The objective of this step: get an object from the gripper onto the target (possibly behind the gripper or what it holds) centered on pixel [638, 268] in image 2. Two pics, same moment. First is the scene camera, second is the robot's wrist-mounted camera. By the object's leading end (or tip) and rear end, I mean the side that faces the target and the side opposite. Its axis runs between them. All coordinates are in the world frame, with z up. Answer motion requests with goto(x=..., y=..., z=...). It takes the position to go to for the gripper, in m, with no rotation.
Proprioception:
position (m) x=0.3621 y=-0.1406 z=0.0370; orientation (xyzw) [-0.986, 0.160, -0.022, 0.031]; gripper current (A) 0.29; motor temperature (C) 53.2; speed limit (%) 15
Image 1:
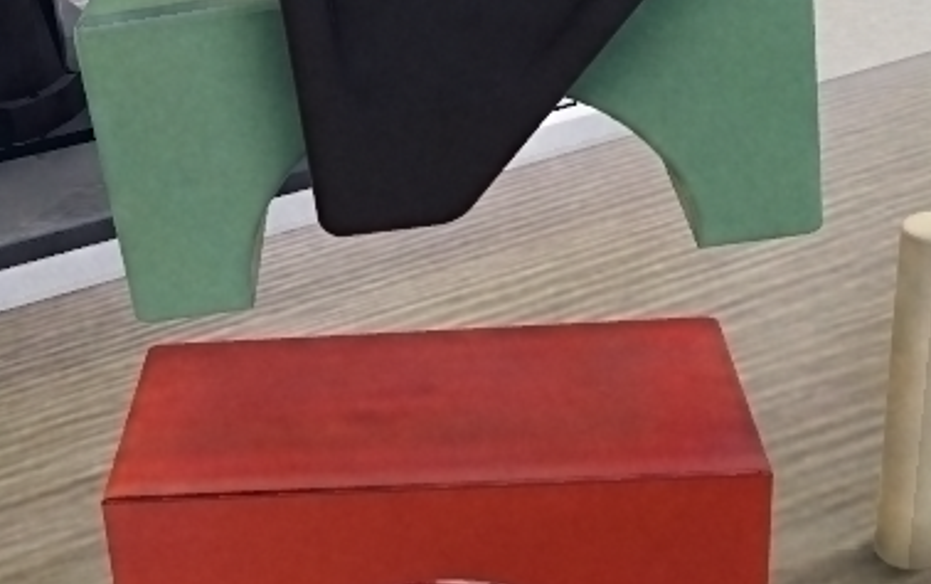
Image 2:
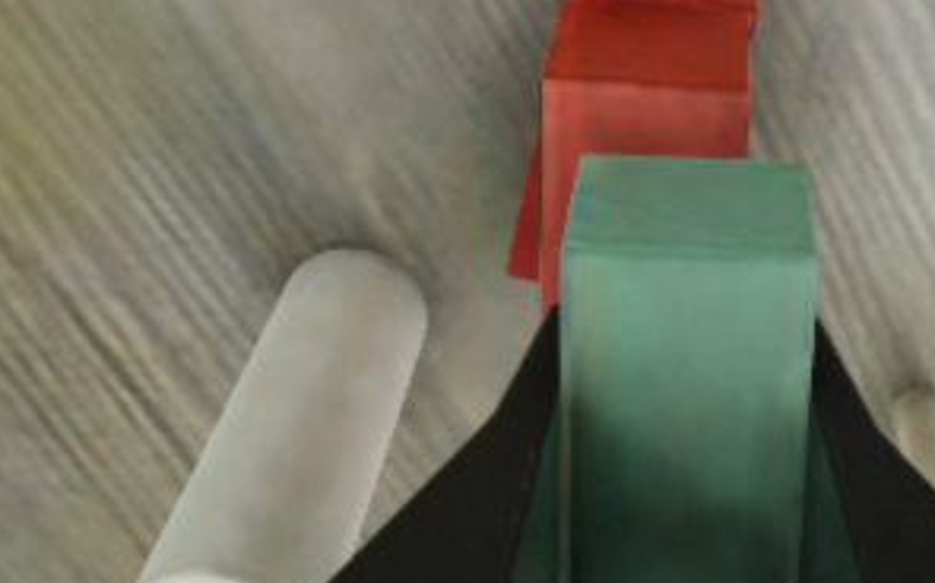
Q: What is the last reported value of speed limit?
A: 15%

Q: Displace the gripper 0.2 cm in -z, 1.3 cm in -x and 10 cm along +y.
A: goto(x=0.3491, y=-0.0406, z=0.0350)

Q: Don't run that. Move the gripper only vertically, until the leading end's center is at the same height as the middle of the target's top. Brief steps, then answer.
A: Now at x=0.3621 y=-0.1406 z=0.0370
Move by x=0.0000 y=0.0000 z=-0.0160
x: 0.3621 + 0.0000 = 0.3621
y: -0.1406 + 0.0000 = -0.1406
z: 0.0370 - 0.0160 = 0.0210
Answer: goto(x=0.3621, y=-0.1406, z=0.0210)
